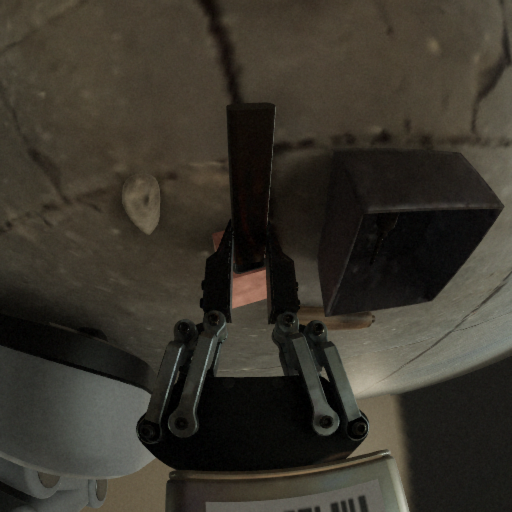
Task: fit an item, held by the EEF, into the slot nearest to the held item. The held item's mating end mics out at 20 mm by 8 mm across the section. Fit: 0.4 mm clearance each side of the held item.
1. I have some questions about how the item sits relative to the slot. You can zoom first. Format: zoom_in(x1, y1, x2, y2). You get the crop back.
zoom_in(140, 170, 300, 330)
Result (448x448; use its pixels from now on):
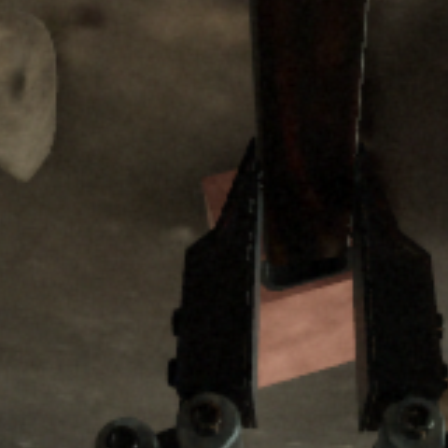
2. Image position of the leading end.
[306, 247]
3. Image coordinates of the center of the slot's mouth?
[307, 265]
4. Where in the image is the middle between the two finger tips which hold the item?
[306, 142]
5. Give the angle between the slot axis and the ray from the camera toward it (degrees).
35°
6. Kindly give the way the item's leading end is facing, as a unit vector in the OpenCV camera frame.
[-0.03, 0.61, 0.79]
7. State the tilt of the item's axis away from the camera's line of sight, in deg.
37°
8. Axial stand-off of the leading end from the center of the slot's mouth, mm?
13.3 mm
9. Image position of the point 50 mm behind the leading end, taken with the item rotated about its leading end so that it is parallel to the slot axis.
[304, 85]
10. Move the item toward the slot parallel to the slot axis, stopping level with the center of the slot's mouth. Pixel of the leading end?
[306, 279]
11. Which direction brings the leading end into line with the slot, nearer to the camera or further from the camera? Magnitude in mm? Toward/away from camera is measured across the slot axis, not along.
Further, 4.2 mm
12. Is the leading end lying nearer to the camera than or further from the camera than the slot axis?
Nearer
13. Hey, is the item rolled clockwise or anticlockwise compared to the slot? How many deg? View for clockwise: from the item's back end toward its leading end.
Clockwise, 6°
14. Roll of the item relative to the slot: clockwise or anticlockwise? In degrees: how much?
Clockwise, 6°
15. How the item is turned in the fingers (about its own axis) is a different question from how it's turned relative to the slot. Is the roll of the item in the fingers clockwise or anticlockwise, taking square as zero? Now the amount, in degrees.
Anticlockwise, 11°
